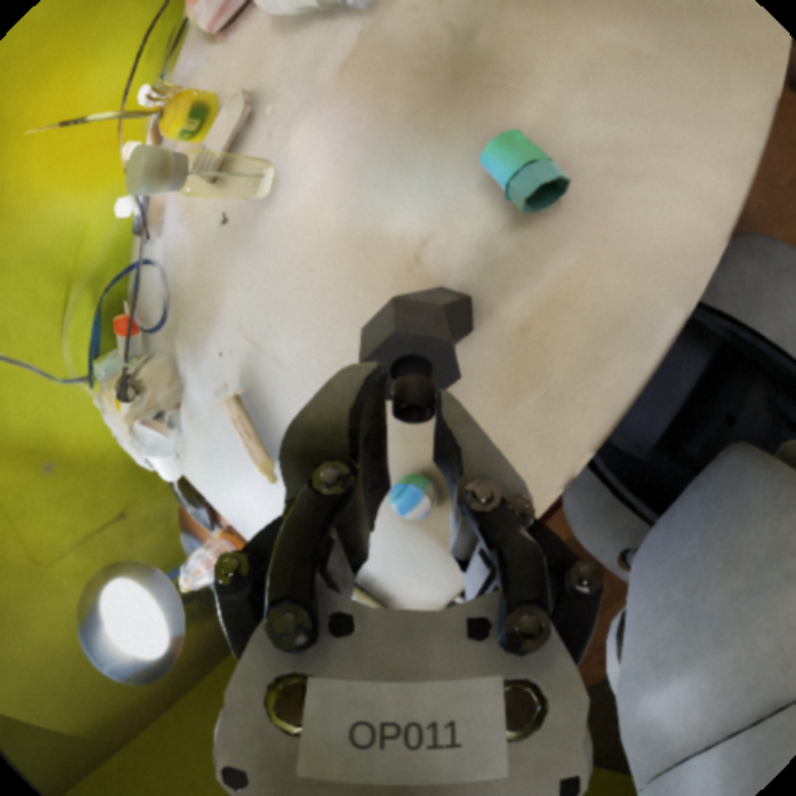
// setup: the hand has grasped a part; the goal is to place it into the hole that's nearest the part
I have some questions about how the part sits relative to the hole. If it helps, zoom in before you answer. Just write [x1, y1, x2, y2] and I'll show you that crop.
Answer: [320, 290, 480, 450]
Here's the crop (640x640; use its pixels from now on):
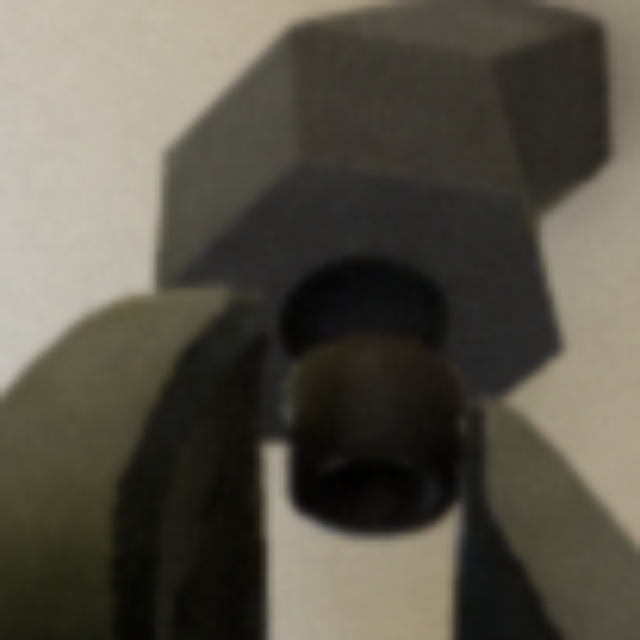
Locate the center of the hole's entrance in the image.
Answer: [364, 325]
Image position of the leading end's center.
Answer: [374, 391]
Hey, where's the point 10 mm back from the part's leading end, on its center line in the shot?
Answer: [372, 483]
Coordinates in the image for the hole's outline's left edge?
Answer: [279, 332]
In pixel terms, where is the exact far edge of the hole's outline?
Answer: [370, 387]
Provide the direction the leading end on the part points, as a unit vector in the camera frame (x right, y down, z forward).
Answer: [0.05, -0.80, 0.60]
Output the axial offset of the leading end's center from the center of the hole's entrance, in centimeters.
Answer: 1.48 cm
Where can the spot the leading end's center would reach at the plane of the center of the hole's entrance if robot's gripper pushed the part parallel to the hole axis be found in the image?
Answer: [365, 286]
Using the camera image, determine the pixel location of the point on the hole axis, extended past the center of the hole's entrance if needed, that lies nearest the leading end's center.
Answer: [373, 431]
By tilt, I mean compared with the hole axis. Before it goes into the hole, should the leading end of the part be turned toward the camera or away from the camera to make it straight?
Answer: away
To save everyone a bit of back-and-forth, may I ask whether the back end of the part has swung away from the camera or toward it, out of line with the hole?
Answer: Away
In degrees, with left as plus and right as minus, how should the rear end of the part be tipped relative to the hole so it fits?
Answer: -5°
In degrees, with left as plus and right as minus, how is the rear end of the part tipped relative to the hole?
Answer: +5°
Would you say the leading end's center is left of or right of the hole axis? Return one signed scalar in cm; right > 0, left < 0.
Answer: 0.04
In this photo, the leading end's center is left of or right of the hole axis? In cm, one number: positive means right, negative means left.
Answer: 0.04
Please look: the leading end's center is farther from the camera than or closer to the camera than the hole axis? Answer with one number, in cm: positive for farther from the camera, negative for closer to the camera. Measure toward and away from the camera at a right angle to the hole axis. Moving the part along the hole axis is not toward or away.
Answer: -0.50
